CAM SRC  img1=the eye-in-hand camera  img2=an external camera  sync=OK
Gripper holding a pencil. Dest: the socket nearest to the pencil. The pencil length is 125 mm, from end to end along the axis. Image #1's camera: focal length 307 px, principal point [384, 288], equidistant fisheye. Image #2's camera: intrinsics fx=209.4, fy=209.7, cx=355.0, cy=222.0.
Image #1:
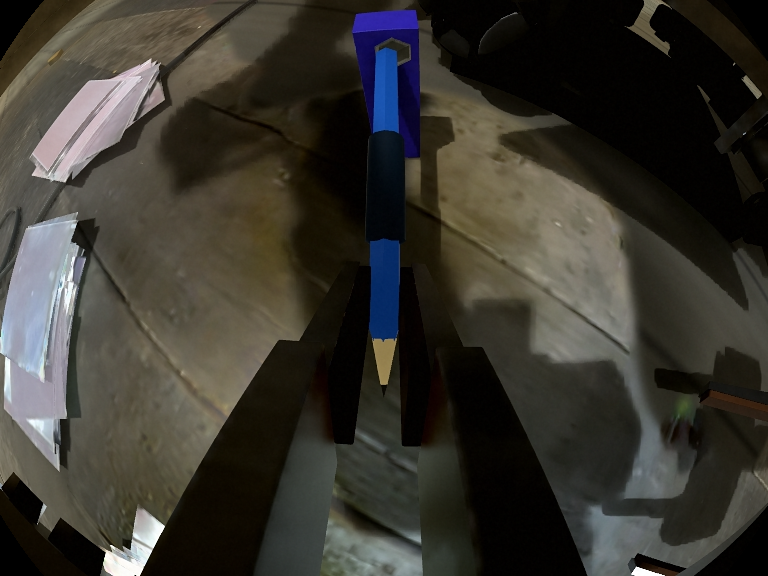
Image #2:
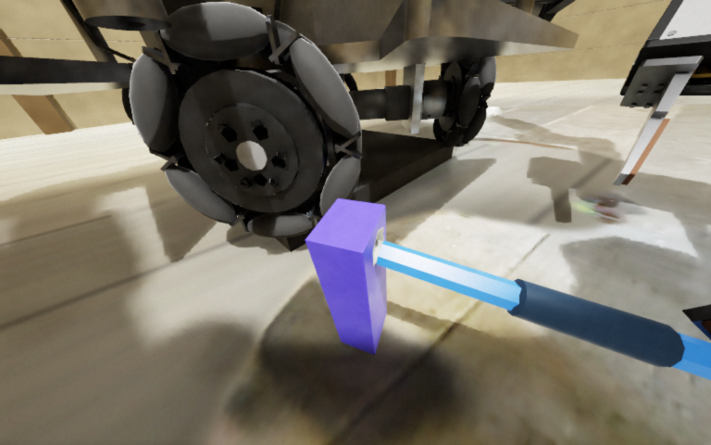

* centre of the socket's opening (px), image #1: [393, 53]
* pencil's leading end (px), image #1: [386, 55]
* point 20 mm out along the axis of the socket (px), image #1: [393, 78]
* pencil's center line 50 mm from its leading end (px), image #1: [386, 152]
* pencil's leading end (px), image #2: [380, 252]
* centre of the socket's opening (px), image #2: [378, 245]
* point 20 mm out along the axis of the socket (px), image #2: [433, 257]
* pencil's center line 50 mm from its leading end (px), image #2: [533, 302]
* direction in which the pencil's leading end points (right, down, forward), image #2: [-0.93, -0.28, 0.25]
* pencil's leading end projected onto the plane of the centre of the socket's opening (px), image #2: [376, 251]
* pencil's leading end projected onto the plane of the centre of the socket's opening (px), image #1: [386, 54]
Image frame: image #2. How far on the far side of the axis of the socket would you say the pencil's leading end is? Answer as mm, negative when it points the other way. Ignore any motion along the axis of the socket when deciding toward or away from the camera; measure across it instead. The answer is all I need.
-1
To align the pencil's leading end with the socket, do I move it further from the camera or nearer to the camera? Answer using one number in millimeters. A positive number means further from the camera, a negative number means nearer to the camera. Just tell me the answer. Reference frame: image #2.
+1
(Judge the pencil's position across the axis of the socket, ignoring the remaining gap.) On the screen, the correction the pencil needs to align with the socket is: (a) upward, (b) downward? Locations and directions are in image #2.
(a) upward
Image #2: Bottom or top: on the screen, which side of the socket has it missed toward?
bottom
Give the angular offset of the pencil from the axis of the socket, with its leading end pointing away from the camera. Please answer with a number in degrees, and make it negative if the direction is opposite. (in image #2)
-6
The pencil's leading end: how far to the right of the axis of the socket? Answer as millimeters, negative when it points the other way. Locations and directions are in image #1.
-2
